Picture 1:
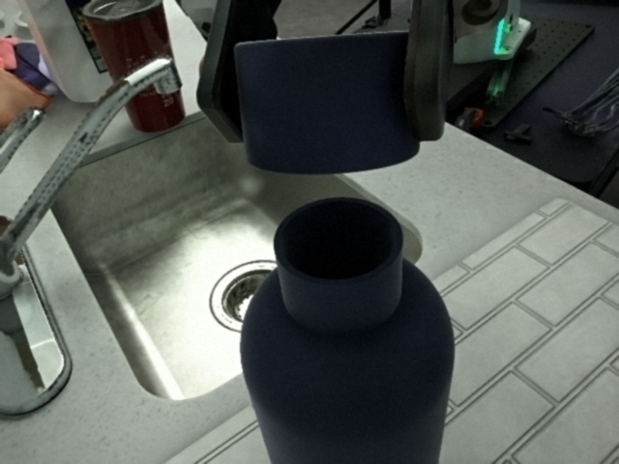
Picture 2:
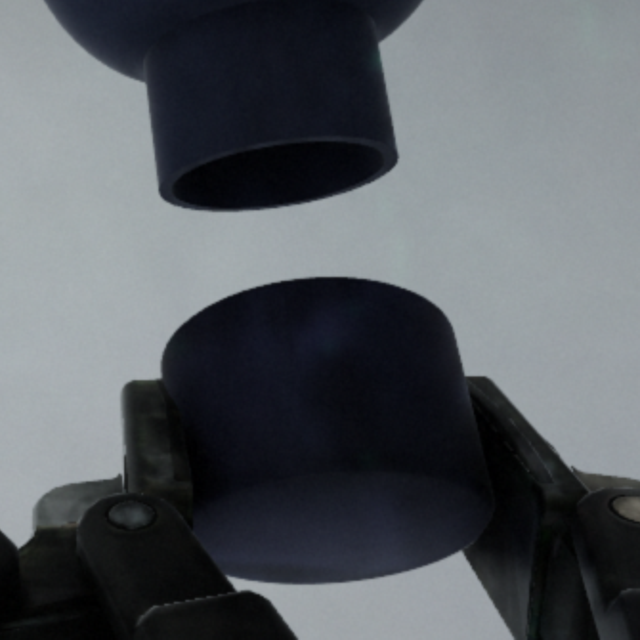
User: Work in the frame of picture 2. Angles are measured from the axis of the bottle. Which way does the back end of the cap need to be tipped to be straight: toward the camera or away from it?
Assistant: The back end needs to be tipped away from the camera.
